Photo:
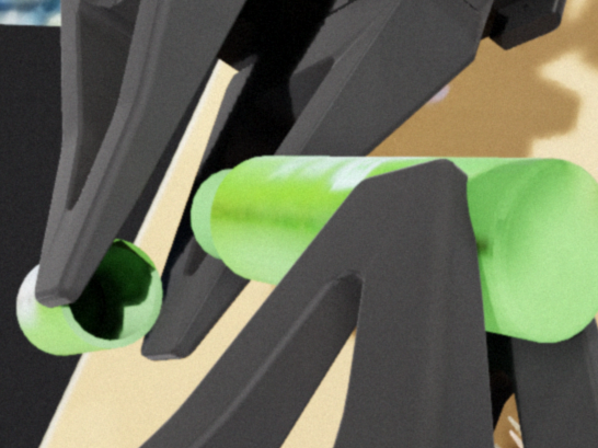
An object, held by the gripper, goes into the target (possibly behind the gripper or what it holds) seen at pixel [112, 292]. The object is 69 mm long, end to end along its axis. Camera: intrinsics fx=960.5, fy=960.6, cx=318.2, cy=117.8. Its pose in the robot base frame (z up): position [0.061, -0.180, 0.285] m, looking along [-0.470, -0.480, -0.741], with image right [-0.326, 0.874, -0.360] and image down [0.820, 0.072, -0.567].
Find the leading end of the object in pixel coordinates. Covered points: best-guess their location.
(231, 214)
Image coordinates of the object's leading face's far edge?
(270, 203)
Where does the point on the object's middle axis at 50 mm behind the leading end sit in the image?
(440, 236)
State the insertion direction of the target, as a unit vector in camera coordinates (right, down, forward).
[-0.56, 0.25, 0.79]
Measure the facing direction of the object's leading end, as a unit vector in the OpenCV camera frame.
[-0.57, 0.03, 0.82]
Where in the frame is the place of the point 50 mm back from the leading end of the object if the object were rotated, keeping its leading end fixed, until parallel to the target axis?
(434, 145)
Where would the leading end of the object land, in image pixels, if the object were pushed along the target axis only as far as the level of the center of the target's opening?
(163, 237)
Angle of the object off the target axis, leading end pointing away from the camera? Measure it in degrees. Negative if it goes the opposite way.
3
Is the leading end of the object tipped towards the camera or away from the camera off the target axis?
Away
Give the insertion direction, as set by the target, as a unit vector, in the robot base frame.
[0.01, -0.85, -0.53]
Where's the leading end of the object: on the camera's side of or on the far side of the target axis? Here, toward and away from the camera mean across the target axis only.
Far side
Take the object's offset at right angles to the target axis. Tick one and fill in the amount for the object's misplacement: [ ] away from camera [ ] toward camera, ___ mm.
Away from camera, 12.2 mm
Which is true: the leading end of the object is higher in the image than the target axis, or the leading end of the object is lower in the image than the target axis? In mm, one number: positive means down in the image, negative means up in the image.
-6.6
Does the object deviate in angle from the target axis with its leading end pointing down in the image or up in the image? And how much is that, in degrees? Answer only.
Up, 12°
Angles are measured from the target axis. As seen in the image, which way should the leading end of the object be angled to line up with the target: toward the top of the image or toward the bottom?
bottom
